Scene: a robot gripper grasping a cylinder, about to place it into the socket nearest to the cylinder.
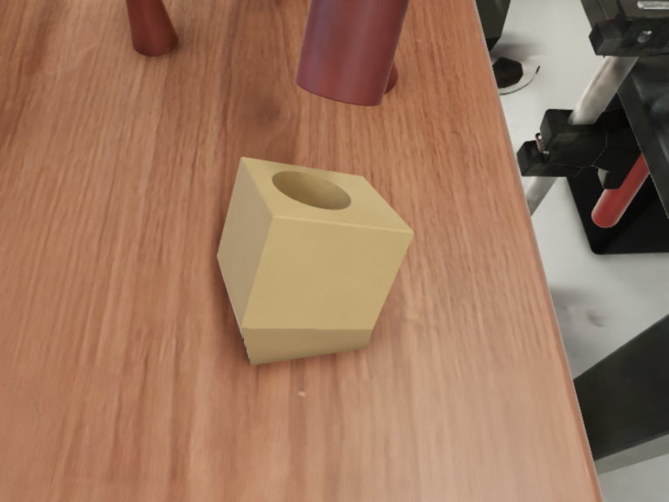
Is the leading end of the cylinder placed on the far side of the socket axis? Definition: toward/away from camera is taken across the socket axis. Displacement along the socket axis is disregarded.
no
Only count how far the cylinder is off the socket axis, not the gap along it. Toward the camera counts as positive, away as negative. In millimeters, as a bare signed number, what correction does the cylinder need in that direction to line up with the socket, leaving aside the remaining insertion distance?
-4
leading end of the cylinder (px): (338, 92)
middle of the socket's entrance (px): (312, 189)
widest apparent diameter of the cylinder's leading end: 90 px
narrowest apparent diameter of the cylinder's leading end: 18 px
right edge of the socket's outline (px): (351, 202)
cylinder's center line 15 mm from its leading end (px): (350, 40)
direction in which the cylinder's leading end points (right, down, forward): [-0.23, 0.86, 0.46]
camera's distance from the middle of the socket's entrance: 18.3 cm
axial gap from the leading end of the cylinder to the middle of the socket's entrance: 34 mm
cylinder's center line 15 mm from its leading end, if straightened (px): (354, 41)
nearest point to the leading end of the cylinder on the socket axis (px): (343, 91)
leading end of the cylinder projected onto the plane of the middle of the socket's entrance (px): (306, 192)
